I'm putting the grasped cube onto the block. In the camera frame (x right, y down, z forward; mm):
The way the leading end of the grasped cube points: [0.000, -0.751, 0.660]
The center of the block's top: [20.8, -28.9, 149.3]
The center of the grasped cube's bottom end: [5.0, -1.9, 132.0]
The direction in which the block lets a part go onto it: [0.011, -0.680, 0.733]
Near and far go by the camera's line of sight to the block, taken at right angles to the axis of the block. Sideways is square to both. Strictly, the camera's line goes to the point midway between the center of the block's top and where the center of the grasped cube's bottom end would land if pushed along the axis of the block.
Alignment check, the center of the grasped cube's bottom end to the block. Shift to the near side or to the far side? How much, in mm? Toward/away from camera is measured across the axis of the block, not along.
6 mm to the near side
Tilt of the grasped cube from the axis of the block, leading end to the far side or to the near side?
Near side
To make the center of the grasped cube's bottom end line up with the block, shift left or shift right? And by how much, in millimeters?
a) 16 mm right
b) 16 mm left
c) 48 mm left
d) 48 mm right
a
